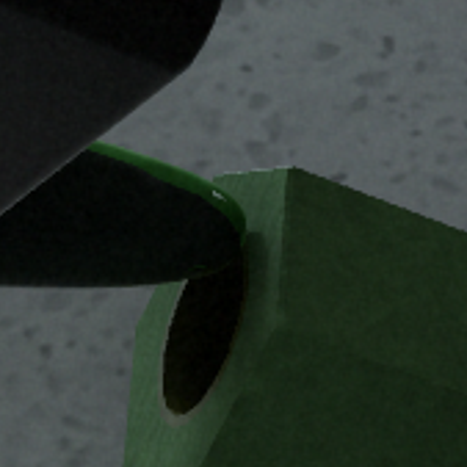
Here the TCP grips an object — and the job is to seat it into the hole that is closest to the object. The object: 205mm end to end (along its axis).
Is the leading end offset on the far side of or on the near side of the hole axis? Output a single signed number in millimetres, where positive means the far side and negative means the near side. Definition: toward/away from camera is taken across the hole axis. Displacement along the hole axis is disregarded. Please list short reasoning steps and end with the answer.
Leading end at (246, 234), hole at (202, 325)
Gap along the axis ≈ 0.5 mm
Pushed straight in, it lands at (251, 236)
Its miss has a component of 15.0 px to the near side
Scale that way ≈ 3.53 px/mm
Offset = 15.0 / 3.53 = 4.2 mm
Answer: -4.2
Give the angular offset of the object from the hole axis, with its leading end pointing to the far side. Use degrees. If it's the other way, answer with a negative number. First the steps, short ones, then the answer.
If it were straight, the object would be seen about 69° from end-on
It's seen about 80° from end-on
Its back end leans 80 - 69 = 11° to the far side, so its leading end points to the near side
Answer: -11
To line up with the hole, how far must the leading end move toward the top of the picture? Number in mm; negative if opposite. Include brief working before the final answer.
Leading end at (246, 234), hole at (202, 325)
Gap along the axis ≈ 0.5 mm
Pushed straight in, it lands at (251, 236)
Its miss has a component of 100.9 px toward the top of the picture
Scale that way ≈ 10.01 px/mm
Offset = 100.9 / 10.01 = 10.1 mm
Answer: -10.1
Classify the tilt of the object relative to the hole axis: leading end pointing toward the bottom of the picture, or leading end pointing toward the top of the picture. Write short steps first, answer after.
Leading end at (246, 234)
10 mm back along its center line: (147, 221)
If it were straight, that would be at (157, 201)
The difference has a component of 21.7 px toward the bottom of the picture
At about 10.16 px/mm, that's 21.7 / 10.16 = 2.1 mm
Its back end leans asin(2.1 / 10) = 12° that way, so its leading end points toward the top of the picture
Answer: Up
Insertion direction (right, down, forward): [0.88, 0.30, 0.37]
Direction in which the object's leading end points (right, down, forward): [0.98, 0.12, 0.17]
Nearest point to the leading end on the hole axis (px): (197, 324)
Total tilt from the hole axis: 17°
